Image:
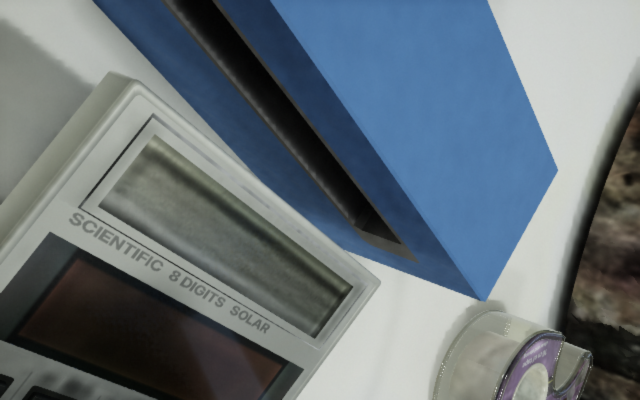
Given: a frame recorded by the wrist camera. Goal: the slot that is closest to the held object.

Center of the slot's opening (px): (295, 133)
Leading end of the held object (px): (269, 191)
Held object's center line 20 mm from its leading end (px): (200, 280)
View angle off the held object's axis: 87°
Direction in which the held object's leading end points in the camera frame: [0.60, -0.79, 0.08]
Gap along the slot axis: 12.2 mm
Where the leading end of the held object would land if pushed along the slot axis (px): (306, 138)
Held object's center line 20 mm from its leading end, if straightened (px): (204, 283)

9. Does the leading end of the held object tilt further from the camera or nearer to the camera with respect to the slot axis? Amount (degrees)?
Nearer, 12°

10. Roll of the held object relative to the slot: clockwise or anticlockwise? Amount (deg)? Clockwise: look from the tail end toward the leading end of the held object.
Clockwise, 1°

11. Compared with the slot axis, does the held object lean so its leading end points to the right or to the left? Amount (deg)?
Right, 2°

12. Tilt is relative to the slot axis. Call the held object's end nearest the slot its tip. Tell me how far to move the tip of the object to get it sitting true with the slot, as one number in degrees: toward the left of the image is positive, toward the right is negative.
2°

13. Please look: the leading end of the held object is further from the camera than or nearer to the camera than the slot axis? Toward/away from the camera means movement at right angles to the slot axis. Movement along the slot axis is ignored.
Nearer

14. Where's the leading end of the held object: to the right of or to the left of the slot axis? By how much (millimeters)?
Right, 2.3 mm

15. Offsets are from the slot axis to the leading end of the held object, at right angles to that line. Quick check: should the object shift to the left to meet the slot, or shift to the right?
It should shift to the left.
